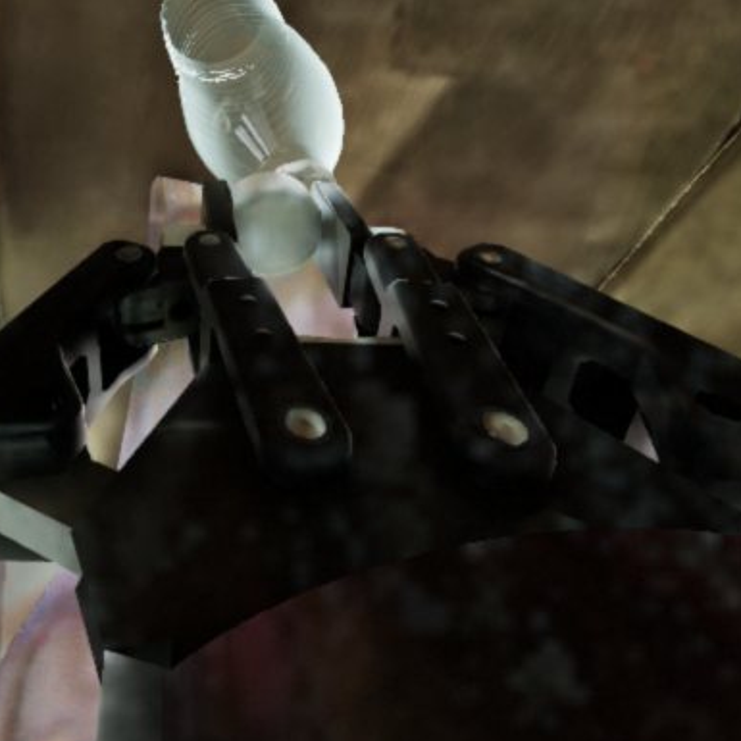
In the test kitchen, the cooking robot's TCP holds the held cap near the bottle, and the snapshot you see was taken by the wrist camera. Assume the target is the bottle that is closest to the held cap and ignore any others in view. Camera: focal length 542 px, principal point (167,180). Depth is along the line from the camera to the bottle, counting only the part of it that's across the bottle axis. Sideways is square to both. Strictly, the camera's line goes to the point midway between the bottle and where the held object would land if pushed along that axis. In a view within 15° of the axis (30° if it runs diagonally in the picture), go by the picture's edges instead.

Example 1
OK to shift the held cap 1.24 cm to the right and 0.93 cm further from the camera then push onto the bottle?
No. Tilt the held cap's tail end 15° further from the camera, pivoting on its leading end. Then make that move, and push it straight on.
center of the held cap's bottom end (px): (266,215)
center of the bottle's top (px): (304,203)
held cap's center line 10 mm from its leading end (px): (272,230)
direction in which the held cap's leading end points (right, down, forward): [0.00, -0.38, 0.93]
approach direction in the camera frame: [-0.09, -0.59, 0.80]
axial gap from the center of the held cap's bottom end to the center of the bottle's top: 0.88 cm
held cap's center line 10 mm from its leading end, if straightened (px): (274,237)
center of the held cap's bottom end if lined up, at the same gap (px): (312,221)
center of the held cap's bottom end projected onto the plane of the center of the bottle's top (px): (260,198)
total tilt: 15°
